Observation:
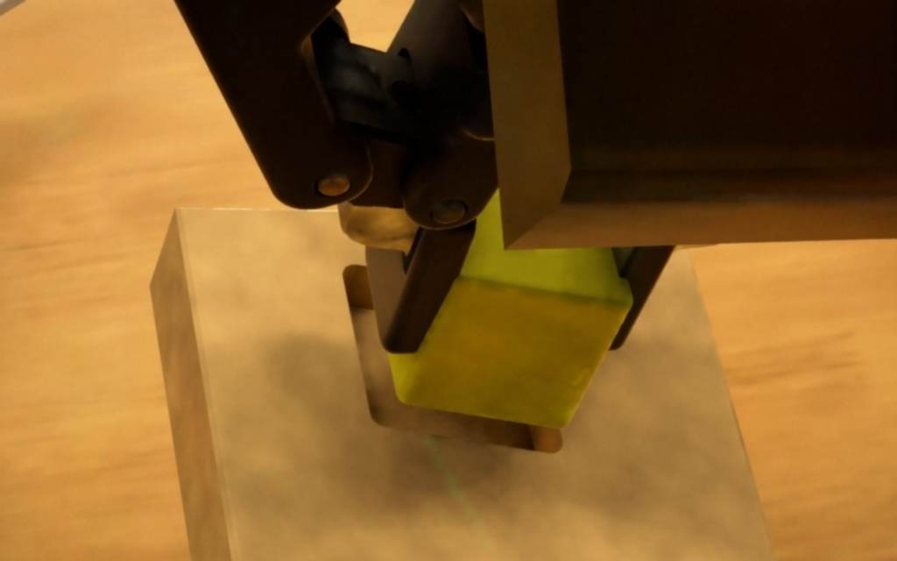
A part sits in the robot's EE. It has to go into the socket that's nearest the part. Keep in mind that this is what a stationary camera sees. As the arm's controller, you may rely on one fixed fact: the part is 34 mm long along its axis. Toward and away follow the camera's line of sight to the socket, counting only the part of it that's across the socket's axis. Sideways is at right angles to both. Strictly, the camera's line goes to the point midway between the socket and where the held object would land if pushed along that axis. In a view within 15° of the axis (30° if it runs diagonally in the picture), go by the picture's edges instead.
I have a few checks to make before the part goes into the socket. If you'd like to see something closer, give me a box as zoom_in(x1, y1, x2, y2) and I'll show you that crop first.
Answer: zoom_in(240, 110, 680, 550)
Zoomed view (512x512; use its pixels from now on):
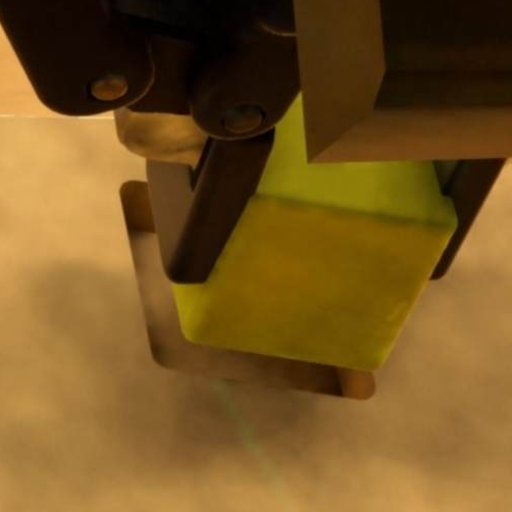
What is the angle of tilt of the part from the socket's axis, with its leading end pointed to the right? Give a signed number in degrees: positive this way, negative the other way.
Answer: 1
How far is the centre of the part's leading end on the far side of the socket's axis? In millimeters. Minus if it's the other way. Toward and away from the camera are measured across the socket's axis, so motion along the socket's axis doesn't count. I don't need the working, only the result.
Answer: -3
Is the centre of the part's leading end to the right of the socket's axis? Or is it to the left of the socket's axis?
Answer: Right
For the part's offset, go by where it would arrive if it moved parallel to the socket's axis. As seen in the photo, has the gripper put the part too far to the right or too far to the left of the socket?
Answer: It has put it too far to the right.
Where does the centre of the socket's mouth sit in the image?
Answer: (246, 288)
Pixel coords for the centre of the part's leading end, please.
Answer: (264, 274)
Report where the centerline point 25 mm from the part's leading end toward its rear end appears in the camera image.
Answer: (314, 166)
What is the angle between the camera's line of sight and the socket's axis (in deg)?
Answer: 38°
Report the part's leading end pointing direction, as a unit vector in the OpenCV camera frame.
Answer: [-0.26, 0.59, 0.77]
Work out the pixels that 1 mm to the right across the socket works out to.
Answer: 7.1
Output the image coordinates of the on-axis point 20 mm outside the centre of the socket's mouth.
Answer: (286, 206)
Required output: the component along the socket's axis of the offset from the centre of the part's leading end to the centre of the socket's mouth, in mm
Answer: 9 mm
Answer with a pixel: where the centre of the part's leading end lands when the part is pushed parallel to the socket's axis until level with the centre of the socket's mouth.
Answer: (247, 308)
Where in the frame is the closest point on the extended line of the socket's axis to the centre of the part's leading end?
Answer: (263, 254)
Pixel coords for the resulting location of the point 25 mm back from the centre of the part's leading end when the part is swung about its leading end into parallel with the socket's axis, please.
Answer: (317, 168)
